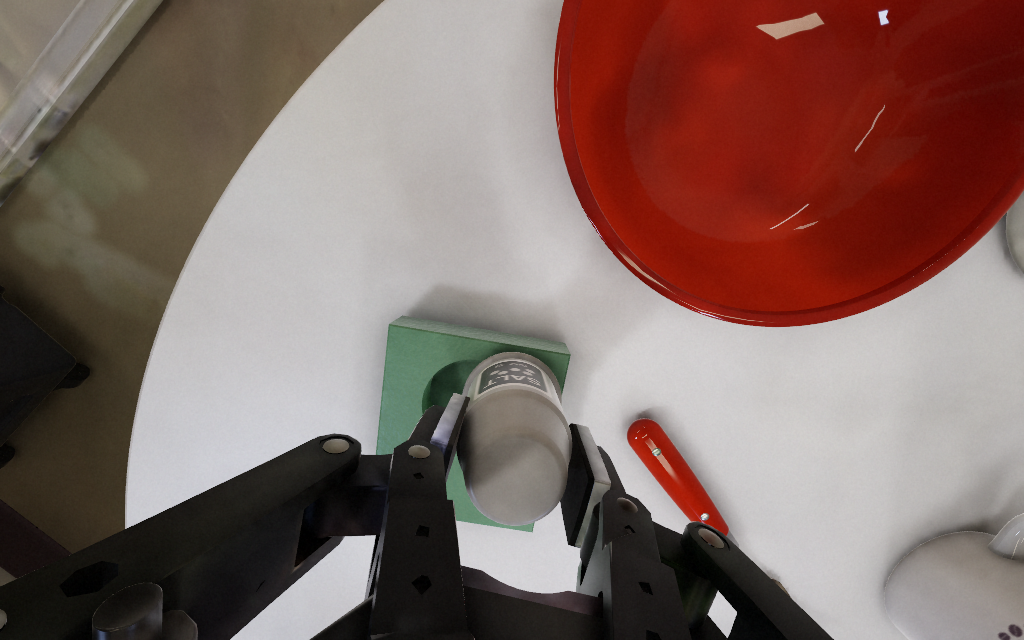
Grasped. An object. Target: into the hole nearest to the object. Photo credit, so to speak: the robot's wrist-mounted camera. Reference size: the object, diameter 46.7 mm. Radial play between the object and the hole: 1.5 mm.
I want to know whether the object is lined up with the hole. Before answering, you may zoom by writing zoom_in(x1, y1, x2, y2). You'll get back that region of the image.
zoom_in(310, 300, 650, 640)
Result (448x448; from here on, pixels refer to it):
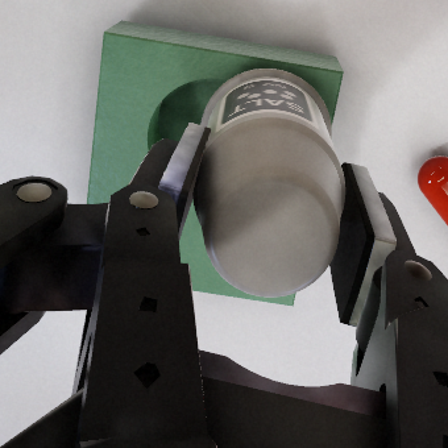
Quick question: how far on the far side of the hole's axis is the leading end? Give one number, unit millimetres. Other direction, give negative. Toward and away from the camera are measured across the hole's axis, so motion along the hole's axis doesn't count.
-9.3
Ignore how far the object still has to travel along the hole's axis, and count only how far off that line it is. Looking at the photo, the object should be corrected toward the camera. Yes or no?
No
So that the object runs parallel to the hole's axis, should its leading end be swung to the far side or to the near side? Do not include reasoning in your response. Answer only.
near side
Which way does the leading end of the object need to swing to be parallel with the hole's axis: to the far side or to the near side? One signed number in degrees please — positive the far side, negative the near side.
-7
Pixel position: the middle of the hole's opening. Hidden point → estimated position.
(213, 142)
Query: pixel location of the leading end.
(265, 131)
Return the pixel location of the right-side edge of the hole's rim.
(279, 152)
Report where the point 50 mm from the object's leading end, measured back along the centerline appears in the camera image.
(269, 192)
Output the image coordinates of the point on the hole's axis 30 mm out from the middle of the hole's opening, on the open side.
(202, 186)
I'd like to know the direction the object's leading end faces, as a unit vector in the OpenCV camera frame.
[-0.02, -0.08, 1.00]
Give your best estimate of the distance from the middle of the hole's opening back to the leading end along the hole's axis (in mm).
4.4 mm
